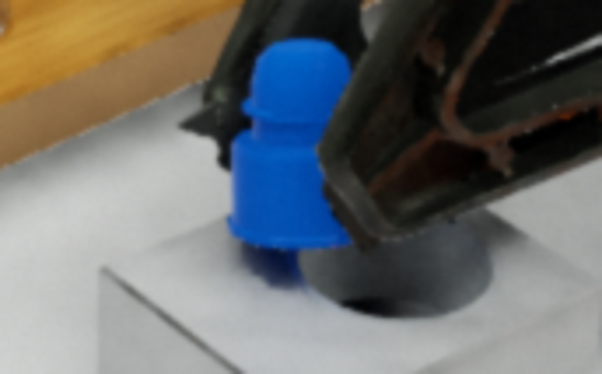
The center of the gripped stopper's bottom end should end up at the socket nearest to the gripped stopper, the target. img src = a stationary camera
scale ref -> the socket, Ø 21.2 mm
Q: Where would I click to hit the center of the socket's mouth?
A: [395, 263]

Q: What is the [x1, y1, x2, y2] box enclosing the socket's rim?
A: [298, 210, 492, 319]

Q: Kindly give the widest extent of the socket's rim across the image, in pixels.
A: 195 px

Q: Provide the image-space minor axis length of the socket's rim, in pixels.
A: 108 px

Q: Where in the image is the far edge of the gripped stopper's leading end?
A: [308, 205]

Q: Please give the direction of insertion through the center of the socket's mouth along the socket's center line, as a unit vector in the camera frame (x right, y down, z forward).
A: [-0.04, 0.86, 0.51]

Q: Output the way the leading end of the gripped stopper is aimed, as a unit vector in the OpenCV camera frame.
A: [0.02, 0.97, 0.24]

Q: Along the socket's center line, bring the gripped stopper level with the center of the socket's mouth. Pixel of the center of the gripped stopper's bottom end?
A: [301, 257]

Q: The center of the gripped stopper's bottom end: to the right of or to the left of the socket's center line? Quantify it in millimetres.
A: Left, 10 mm

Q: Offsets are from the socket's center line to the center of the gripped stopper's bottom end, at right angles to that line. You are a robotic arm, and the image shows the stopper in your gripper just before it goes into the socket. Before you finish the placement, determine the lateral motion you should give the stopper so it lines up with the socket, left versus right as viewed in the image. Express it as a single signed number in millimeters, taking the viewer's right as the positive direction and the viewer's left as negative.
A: +10 mm

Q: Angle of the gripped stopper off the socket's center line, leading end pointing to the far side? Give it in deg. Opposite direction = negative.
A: -16

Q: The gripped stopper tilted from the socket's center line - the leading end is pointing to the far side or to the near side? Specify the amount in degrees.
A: Near side, 16°

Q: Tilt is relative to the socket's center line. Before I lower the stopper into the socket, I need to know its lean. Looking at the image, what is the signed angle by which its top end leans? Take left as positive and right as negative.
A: 5°

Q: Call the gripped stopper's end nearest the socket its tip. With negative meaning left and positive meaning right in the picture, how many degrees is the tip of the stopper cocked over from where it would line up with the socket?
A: 5°
